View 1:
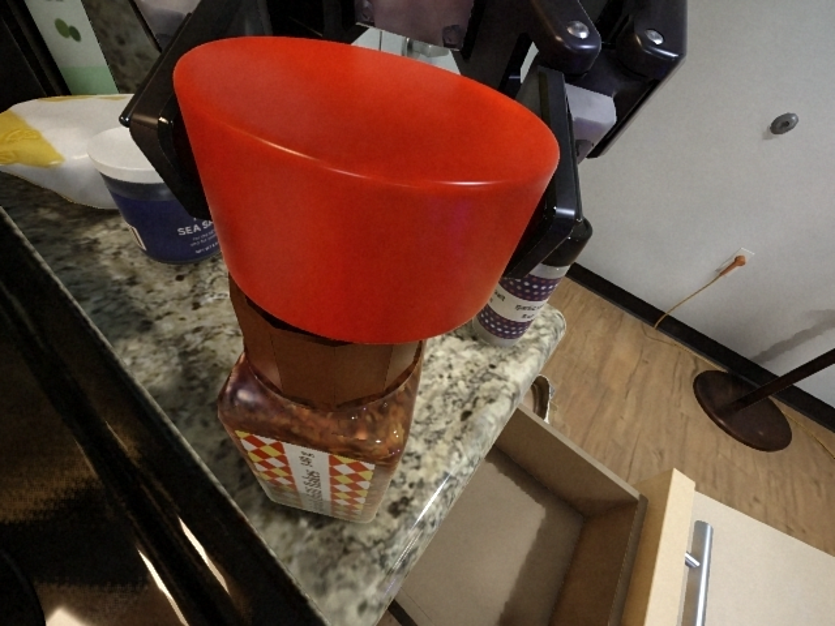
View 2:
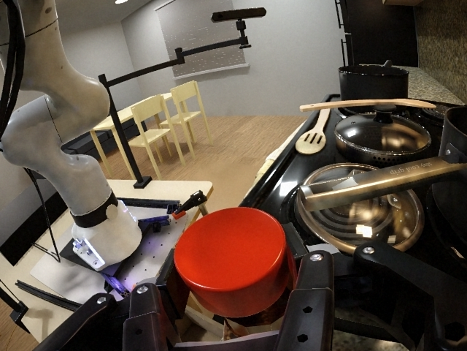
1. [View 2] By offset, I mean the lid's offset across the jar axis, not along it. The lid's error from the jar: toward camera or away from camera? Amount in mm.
Away from camera, 5.4 mm.
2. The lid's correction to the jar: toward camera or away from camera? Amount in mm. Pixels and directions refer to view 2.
Toward camera, 5.4 mm.
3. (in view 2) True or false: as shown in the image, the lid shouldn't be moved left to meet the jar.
True
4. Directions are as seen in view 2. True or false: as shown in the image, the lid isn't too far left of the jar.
False
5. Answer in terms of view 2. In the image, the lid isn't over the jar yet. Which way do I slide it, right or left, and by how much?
Right, 6.8 mm
